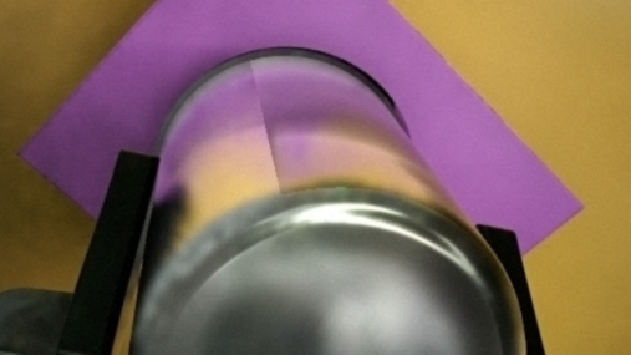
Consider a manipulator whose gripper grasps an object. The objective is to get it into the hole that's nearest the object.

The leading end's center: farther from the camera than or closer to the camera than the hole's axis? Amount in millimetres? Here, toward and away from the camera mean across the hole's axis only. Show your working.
Leading end at (282, 178), hole at (285, 172)
Gap along the axis ≈ 4.7 mm
Pushed straight in, it lands at (282, 171)
Its miss has a component of 1.3 px closer to the camera
Scale that way ≈ 3.51 px/mm
Offset = 1.3 / 3.51 = 0.4 mm
Final answer: 0.4 mm closer

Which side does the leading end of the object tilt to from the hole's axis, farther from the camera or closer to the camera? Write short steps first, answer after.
If it were straight, the object would be seen about 23° from end-on
It's seen about 17° from end-on
Its rear end leans 23 - 17 = 6° closer to the camera, so its leading end points farther from the camera
Final answer: farther

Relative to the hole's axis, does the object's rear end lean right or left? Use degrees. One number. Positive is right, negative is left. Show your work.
Leading end at (282, 178)
50 mm back along its center line: (301, 255)
If it were straight, that would be at (278, 282)
The difference has a component of 22.3 px right
At about 5.37 px/mm, that's 22.3 / 5.37 = 4.2 mm
Its rear end leans asin(4.2 / 50) = 5° that way, so its leading end points left
Final answer: 5
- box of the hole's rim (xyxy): [159, 46, 414, 284]
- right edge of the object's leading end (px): (410, 180)
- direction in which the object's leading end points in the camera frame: [-0.05, -0.22, 0.97]
